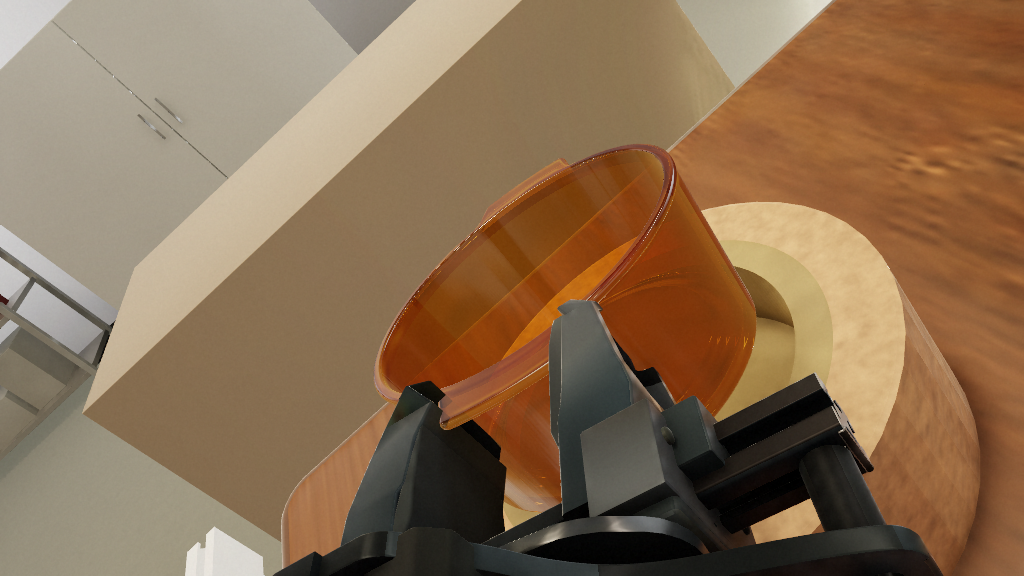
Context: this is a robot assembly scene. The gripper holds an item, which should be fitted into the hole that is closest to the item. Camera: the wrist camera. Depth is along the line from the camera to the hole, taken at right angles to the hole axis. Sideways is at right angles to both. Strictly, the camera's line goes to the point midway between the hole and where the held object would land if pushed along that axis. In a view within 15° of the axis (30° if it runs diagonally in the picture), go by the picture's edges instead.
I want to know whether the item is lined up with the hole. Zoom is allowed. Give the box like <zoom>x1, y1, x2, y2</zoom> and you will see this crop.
<zoom>370, 86, 860, 576</zoom>
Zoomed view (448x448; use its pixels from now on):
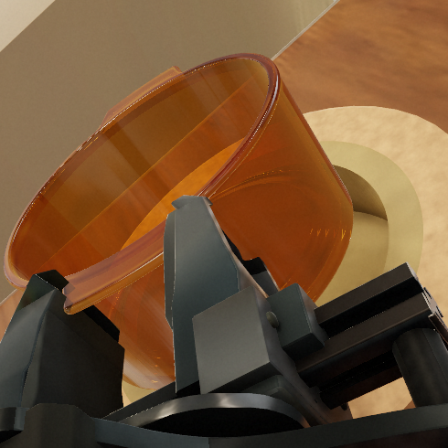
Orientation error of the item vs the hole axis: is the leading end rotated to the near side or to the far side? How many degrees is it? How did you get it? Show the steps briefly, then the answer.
Leading end at (221, 270)
30 mm back along its center line: (155, 191)
If it were straight, that would be at (154, 201)
The difference has a component of 7.6 px to the far side
At about 1.99 px/mm, that's 7.6 / 1.99 = 3.8 mm
Its back end leans asin(3.8 / 30) = 7° that way, so its leading end points to the near side
Answer: 7 deg to the near side
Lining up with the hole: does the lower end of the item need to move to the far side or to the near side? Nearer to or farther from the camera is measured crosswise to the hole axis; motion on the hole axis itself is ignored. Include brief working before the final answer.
Leading end at (221, 270), hole at (250, 272)
Gap along the axis ≈ 14.5 mm
Pushed straight in, it lands at (250, 300)
Its miss has a component of 20.5 px to the near side
Scale that way ≈ 2.33 px/mm
Offset = 20.5 / 2.33 = 8.8 mm
Answer: Far side
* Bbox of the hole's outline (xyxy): [136, 163, 388, 403]
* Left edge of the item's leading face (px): (110, 364)
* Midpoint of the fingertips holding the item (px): (138, 267)
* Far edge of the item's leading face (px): (178, 224)
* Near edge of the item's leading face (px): (283, 338)
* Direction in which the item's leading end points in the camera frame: [0.60, 0.72, 0.35]
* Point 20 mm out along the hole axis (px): (211, 230)
